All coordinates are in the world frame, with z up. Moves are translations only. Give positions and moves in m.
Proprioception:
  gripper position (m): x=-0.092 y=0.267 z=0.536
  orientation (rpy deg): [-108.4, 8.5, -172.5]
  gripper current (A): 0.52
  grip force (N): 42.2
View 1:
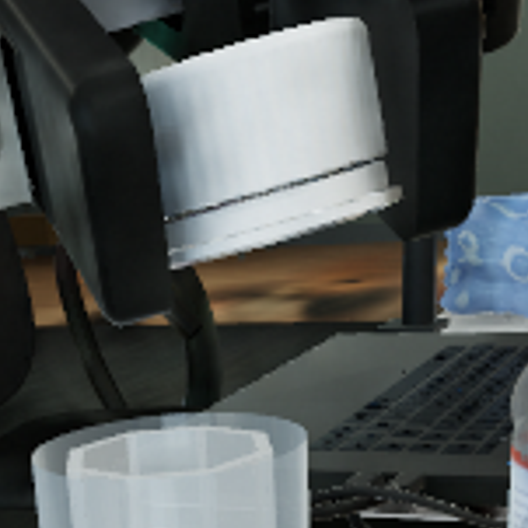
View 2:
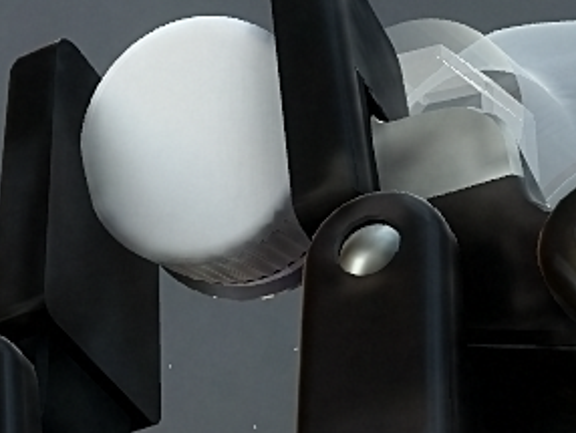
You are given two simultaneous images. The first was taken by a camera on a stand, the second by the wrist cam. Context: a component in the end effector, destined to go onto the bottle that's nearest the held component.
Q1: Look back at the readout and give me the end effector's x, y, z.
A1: x=-0.092 y=0.267 z=0.536
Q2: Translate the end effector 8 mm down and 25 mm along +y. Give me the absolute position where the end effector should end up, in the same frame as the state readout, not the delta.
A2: x=-0.092 y=0.292 z=0.528
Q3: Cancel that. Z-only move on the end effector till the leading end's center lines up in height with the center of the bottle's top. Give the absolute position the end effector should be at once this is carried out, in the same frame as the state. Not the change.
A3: x=-0.092 y=0.267 z=0.518
